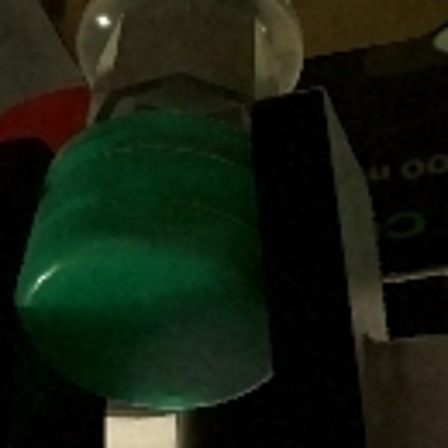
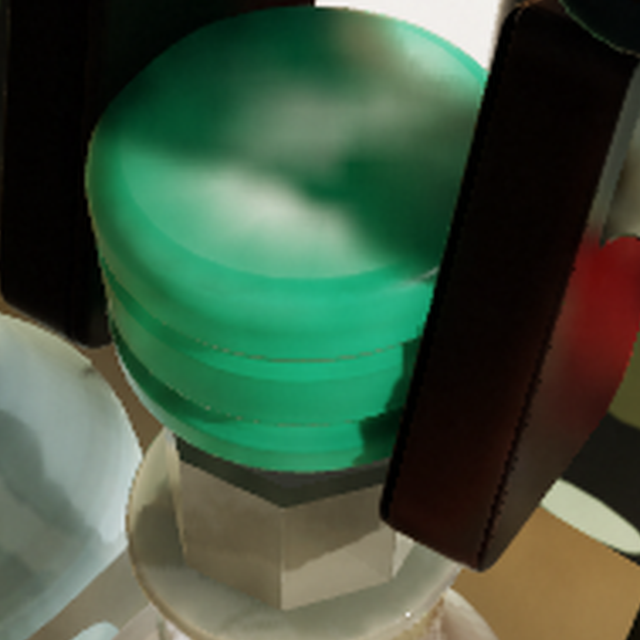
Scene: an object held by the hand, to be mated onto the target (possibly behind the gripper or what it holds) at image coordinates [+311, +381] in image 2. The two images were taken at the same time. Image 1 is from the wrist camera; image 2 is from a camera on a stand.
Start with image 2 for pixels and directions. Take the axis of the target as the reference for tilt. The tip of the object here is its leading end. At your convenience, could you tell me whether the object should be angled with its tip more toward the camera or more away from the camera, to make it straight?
Toward

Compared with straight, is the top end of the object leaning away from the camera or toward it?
Toward

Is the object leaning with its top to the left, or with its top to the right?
Top to the left

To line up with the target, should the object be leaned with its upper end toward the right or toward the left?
Its upper end should be leaned toward the right.

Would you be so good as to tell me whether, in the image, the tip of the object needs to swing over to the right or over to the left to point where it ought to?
It needs to swing 2.2° over to the left.
